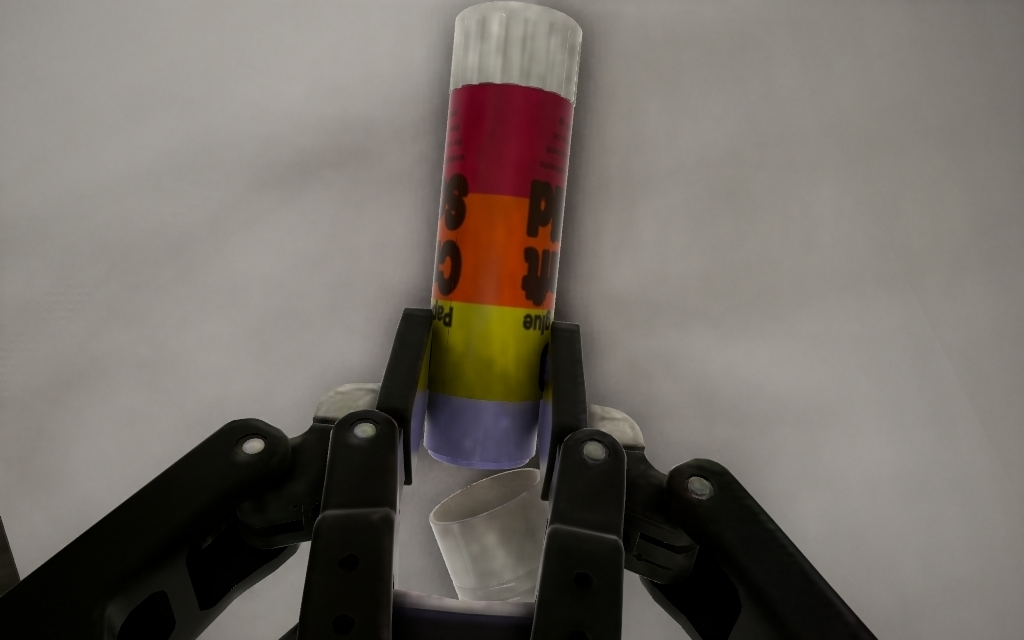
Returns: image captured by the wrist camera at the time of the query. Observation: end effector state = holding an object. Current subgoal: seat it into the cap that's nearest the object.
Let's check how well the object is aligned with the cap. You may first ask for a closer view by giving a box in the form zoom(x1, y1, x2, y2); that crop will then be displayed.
zoom(140, 70, 690, 620)
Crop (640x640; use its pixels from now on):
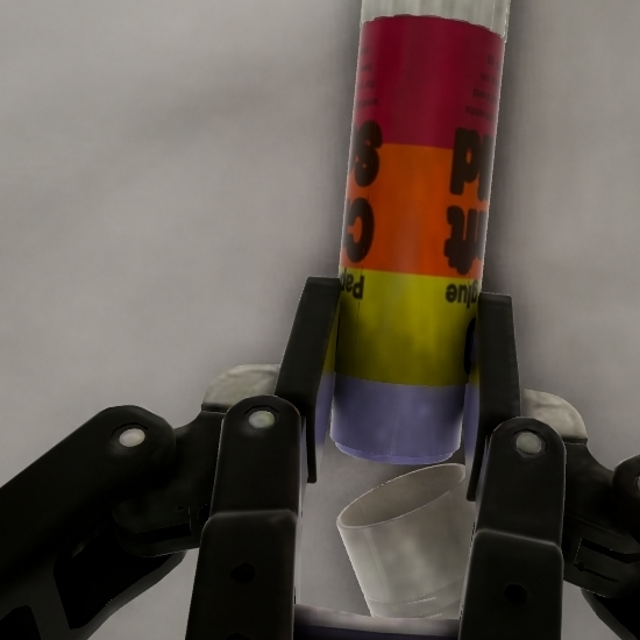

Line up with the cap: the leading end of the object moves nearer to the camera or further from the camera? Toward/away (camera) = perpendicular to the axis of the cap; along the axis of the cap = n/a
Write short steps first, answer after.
Leading end at (394, 449), cap at (402, 494)
Gap along the axis ≈ 8.9 mm
Pushed straight in, it lands at (409, 489)
Its miss has a component of 1.8 px further from the camera
Scale that way ≈ 1.32 px/mm
Offset = 1.8 / 1.32 = 1.4 mm
So: Nearer

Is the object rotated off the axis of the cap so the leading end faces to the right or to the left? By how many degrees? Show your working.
Leading end at (394, 449)
50 mm back along its center line: (416, 207)
If it were straight, that would be at (306, 222)
The difference has a component of 107.5 px to the right
At about 4.9 px/mm, that's 107.5 / 4.9 = 21.9 mm
Its rear end leans asin(21.9 / 50) = 26° that way, so its leading end points to the left
So: 26 degrees left

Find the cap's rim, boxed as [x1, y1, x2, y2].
[340, 465, 464, 526]

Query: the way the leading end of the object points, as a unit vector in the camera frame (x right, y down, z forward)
[-0.09, 0.99, 0.04]

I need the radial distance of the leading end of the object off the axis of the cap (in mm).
2.2
